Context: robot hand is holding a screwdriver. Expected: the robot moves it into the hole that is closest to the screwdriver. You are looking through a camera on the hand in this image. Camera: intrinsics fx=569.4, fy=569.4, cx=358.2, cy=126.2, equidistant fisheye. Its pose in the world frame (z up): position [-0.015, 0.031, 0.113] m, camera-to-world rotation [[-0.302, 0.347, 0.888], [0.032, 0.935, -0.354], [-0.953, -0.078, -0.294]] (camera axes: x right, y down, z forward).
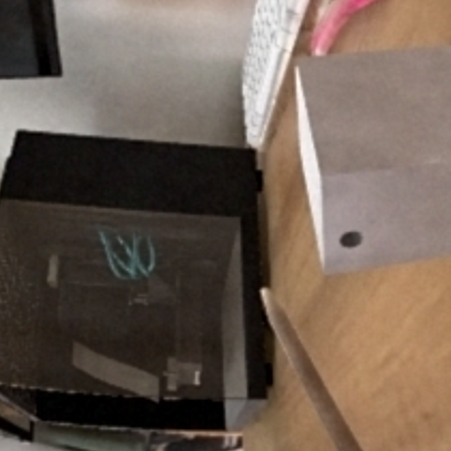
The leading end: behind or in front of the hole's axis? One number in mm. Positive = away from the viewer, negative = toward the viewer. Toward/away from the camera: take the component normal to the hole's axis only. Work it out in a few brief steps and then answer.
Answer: Leading end at [264, 290], hole at [351, 239]
Gap along the axis ≈ 2.2 mm
Pushed straight in, it lands at [264, 282]
Its miss has a component of 28.3 px away from the viewer
Scale that way ≈ 2.86 px/mm
Offset = 28.3 / 2.86 = 9.9 mm
Answer: +9.9
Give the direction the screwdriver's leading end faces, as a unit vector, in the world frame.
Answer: [0.56, -0.78, 0.28]
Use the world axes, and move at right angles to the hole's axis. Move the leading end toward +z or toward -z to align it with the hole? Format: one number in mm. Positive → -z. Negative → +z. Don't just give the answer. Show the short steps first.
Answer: Move to the right ≈ 20.7 mm, along [-0.23, -0.15, -0.96]
Move away from the viewer ≈ -9.9 mm, along [0.80, 0.53, -0.28]
z: 20.7 × -0.96 + -9.9 × -0.28 = -17.1 mm
Answer: +17.1
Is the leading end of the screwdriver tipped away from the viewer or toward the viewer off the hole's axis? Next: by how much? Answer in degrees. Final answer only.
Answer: 2° toward
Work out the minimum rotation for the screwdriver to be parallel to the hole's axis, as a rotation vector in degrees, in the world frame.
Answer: [14, 9, -2]
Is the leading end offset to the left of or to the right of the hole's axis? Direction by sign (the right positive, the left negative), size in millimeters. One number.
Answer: -20.7
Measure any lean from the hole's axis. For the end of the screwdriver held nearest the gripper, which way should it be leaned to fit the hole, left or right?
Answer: left
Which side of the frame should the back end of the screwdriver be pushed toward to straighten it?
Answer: Left
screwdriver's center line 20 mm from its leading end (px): [301, 360]
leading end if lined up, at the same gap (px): [353, 247]
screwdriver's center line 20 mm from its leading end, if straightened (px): [273, 366]
